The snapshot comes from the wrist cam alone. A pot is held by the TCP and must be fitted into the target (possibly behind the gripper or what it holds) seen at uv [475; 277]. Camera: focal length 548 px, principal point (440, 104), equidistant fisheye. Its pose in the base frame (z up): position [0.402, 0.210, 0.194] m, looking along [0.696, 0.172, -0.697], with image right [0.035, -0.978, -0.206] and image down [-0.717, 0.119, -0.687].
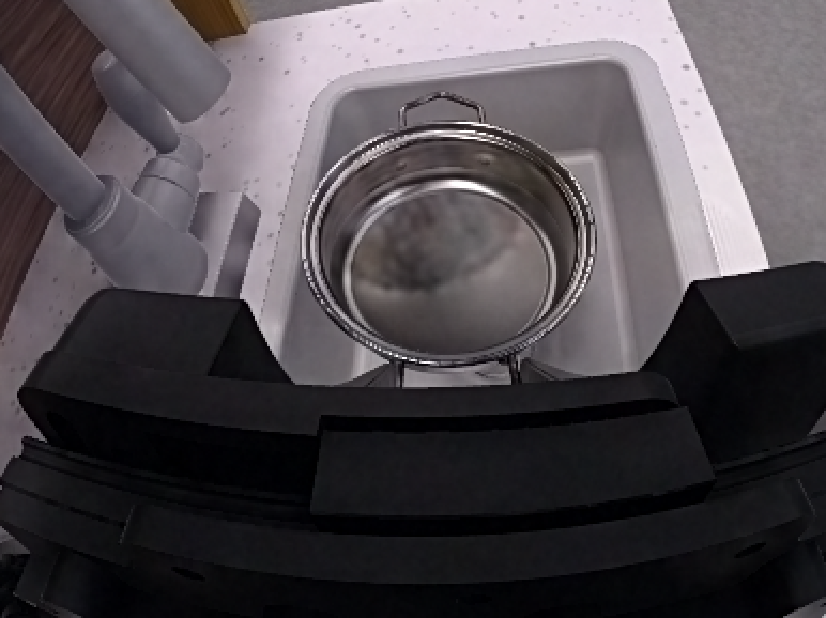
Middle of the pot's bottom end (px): (449, 269)
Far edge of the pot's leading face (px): (419, 189)
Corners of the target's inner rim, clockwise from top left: (332, 89), (624, 51), (725, 568), (246, 564)
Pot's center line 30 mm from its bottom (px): (447, 225)
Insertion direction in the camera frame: [0.21, 0.69, 0.70]
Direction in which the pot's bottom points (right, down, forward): [0.03, 0.73, 0.68]
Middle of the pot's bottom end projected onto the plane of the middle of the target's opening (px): (453, 279)
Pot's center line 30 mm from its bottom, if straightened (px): (431, 229)

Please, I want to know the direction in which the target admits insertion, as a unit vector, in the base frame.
[0.00, 0.00, -1.00]

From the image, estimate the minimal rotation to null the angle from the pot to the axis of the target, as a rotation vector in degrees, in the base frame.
[-10, -3, 0]

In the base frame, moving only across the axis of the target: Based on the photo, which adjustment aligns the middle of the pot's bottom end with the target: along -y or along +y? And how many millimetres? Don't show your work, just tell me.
-y, 8.9 mm

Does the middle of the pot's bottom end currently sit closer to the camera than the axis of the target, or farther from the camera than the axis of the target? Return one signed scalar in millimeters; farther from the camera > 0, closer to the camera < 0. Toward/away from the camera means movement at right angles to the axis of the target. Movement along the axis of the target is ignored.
2.8

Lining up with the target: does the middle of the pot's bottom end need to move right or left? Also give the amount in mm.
Right, 8.4 mm

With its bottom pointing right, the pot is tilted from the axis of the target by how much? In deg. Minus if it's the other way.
-10.5

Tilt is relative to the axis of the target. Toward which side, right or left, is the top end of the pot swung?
right
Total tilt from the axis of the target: 10.6 degrees
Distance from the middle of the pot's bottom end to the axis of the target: 8.9 mm
